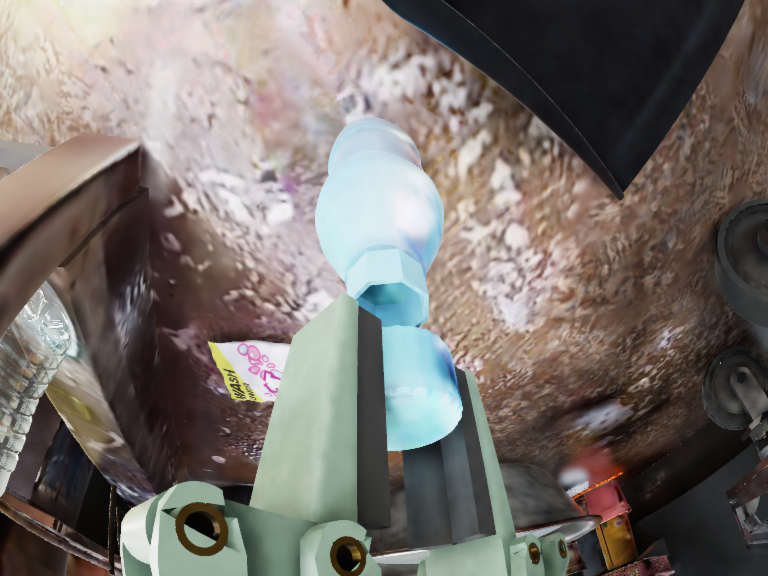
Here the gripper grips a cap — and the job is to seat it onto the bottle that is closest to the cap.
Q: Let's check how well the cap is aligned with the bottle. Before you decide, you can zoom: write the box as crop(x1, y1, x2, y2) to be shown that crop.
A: crop(270, 210, 500, 440)
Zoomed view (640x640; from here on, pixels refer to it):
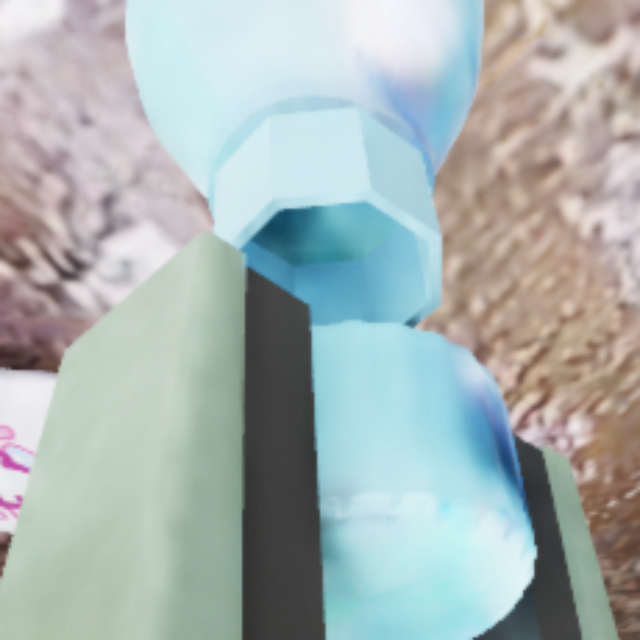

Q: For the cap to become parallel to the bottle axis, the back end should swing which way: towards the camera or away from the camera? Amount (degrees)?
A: Towards, 1°

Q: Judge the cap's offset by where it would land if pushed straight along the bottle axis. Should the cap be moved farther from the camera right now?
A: No

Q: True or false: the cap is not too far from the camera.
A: False
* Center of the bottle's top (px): (330, 283)
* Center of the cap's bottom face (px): (346, 429)
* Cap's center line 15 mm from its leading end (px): (359, 558)
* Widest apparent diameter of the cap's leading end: 319 px
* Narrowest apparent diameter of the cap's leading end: 197 px
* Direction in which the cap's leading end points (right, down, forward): [-0.06, -0.64, 0.77]
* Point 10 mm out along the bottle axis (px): (337, 348)
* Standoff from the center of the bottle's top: 18.7 mm
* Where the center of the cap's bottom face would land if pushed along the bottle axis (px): (332, 301)
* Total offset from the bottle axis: 2.8 mm
